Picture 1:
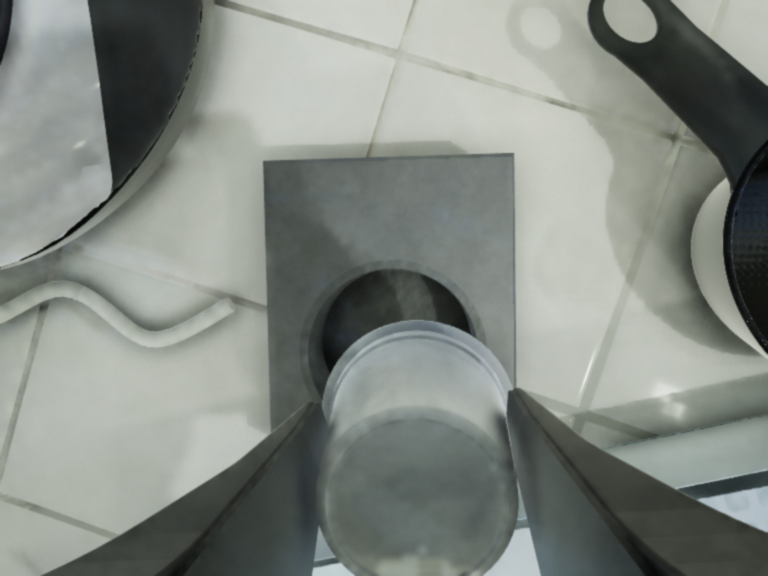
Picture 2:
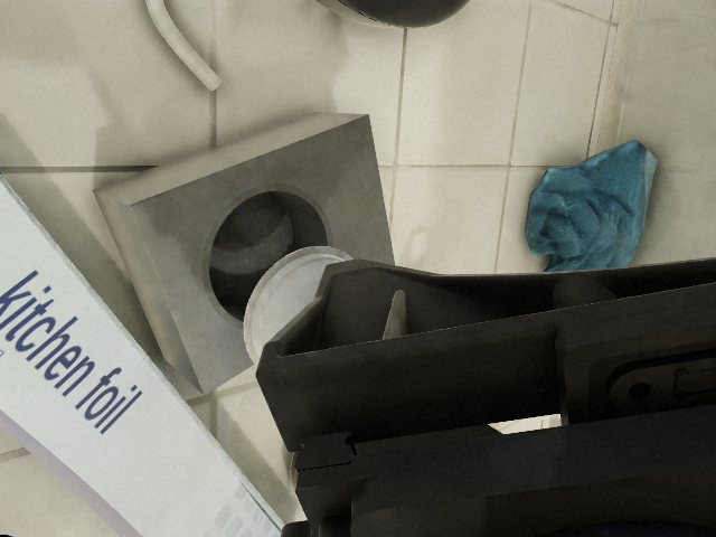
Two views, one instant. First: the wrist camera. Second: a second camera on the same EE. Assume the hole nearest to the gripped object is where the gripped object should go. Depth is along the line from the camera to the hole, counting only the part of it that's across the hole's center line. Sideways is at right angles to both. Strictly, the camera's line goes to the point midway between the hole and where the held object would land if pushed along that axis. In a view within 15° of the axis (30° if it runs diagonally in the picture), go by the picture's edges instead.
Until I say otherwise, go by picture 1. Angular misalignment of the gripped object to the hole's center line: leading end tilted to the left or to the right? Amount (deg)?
0 deg
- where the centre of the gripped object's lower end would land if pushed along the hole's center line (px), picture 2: (257, 288)
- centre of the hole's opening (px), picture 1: (392, 353)
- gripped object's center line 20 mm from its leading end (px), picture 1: (417, 446)
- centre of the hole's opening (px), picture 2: (273, 259)
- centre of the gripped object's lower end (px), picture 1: (418, 415)
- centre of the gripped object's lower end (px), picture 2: (310, 315)
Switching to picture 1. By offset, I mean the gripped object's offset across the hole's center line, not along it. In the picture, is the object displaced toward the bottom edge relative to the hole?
Yes
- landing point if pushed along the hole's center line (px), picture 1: (418, 385)
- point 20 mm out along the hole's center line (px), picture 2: (301, 270)
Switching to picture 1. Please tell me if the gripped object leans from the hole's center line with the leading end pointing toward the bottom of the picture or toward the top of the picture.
up
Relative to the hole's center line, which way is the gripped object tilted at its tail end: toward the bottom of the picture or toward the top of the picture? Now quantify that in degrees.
6 deg down
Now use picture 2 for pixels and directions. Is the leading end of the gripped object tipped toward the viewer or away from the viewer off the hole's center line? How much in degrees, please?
4 deg away
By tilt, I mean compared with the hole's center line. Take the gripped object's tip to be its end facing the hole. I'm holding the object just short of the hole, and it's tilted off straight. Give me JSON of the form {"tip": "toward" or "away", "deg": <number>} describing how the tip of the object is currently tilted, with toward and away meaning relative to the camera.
{"tip": "away", "deg": 4}
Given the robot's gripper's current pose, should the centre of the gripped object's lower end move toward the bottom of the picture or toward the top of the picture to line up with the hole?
up
